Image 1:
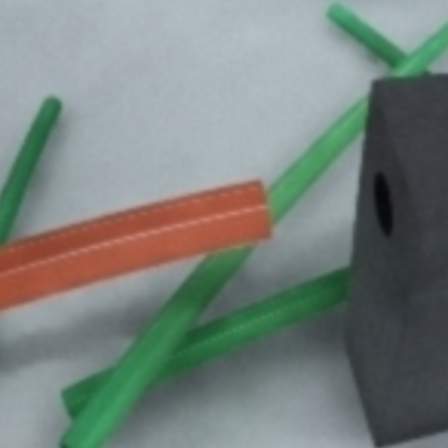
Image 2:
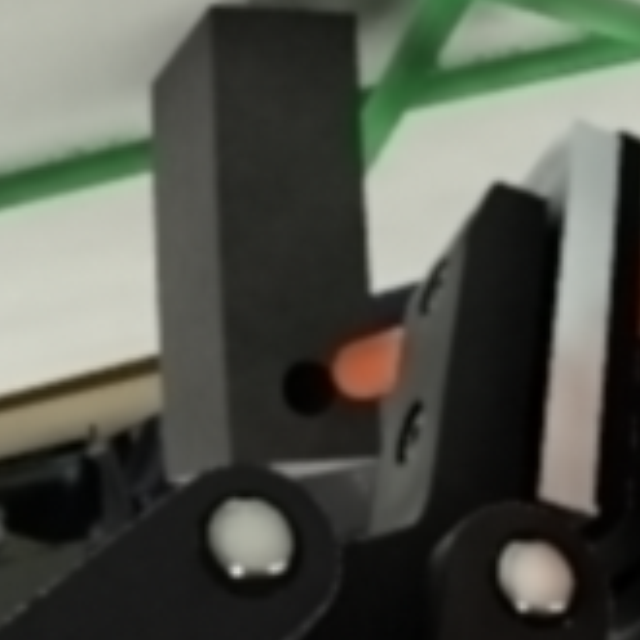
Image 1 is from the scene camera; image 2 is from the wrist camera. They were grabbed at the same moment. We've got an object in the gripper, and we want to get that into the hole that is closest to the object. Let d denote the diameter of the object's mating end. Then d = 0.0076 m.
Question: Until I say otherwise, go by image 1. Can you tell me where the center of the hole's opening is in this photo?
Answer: [383, 204]
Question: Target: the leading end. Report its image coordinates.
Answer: [264, 209]
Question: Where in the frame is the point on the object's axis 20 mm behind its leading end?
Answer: [106, 248]
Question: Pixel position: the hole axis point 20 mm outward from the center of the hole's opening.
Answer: [220, 232]
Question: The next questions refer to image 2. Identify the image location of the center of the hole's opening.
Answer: [309, 388]
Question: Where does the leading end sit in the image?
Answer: [360, 370]
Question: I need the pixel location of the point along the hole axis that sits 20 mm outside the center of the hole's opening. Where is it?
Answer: [354, 372]
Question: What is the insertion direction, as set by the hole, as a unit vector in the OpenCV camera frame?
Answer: [-0.49, 0.15, 0.86]
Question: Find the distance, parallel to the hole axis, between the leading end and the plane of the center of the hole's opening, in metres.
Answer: 0.014 m
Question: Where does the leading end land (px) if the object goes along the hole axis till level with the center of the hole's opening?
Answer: [328, 381]
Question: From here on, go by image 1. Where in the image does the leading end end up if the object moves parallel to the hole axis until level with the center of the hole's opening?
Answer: [376, 190]
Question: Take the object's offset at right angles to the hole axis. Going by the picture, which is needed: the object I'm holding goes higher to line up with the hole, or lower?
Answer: lower
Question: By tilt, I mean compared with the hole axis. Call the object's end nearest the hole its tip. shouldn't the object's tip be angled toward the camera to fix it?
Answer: yes
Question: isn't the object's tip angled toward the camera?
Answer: no
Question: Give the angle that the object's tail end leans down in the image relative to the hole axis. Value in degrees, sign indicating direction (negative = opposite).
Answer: 2
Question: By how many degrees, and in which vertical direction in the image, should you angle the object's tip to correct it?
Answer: 2° down
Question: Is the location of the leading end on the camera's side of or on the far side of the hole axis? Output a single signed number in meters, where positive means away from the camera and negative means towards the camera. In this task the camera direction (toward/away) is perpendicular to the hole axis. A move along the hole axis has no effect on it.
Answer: 0.003
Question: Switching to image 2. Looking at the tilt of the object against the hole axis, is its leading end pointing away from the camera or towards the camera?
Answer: Away
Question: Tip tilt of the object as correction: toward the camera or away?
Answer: As correction, the tip should be tilted 5° toward the camera.
